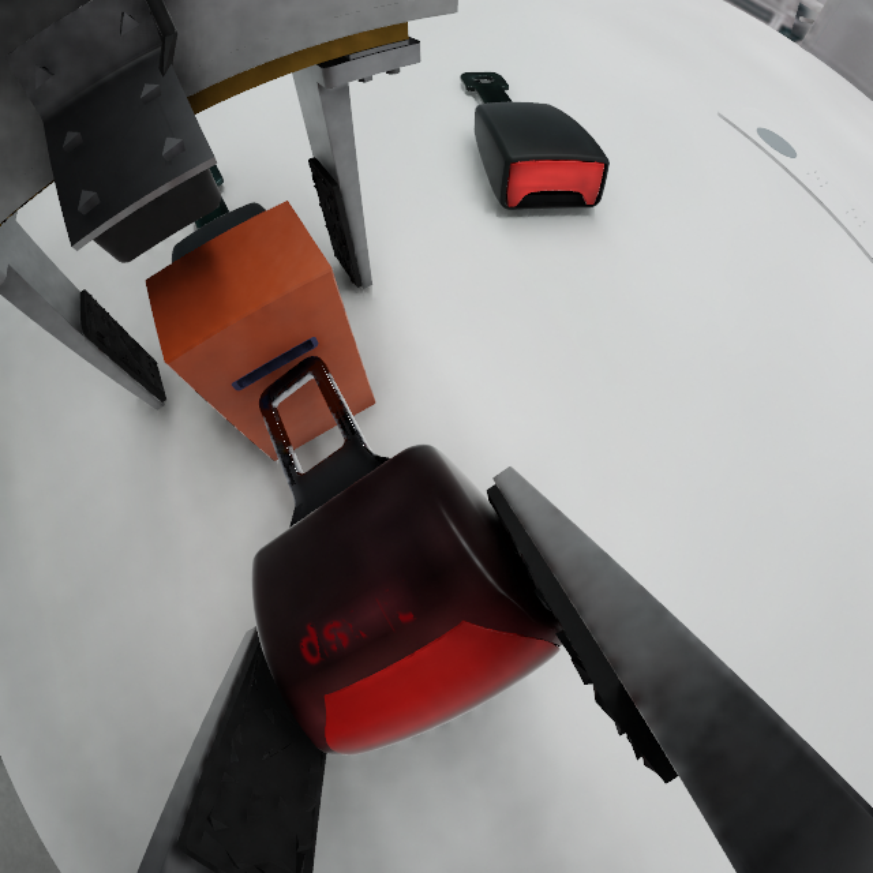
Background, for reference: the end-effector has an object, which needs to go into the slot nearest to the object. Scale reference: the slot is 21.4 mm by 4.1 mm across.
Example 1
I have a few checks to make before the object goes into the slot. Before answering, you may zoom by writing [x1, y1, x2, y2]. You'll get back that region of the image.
[140, 260, 490, 610]
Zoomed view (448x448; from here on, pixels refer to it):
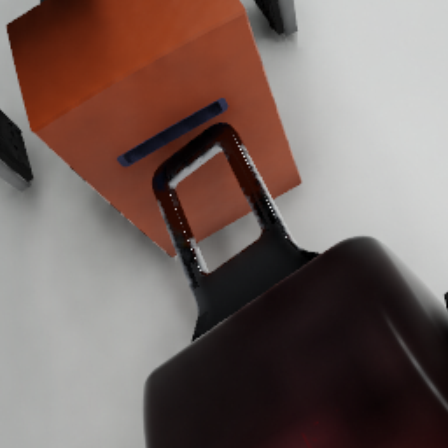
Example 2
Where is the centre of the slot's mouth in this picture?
x=172, y=132
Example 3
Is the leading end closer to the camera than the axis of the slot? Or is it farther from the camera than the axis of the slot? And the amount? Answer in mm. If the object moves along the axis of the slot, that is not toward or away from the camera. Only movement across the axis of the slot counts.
5 mm farther
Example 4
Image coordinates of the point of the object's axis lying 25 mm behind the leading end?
x=231, y=243
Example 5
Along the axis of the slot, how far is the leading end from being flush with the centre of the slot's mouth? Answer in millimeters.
2 mm
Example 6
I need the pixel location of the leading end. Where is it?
x=188, y=147
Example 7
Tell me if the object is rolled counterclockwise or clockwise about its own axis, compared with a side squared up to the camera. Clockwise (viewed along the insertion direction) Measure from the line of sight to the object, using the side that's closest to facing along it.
counterclockwise
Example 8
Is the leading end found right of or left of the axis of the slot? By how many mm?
2 mm right
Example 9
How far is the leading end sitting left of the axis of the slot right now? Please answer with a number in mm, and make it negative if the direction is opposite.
-2
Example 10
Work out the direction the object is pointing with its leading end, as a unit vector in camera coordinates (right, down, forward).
[-0.48, -0.75, 0.45]
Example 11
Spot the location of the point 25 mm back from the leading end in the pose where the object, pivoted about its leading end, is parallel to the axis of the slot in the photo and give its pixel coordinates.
x=240, y=250
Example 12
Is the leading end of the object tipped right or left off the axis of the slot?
right
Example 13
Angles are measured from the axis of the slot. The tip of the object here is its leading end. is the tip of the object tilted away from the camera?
yes
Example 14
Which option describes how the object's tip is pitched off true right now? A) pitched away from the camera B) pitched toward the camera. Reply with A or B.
A
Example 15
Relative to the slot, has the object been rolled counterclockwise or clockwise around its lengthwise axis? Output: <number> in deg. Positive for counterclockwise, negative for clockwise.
13
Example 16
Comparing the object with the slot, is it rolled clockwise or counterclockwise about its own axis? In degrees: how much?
13° counterclockwise
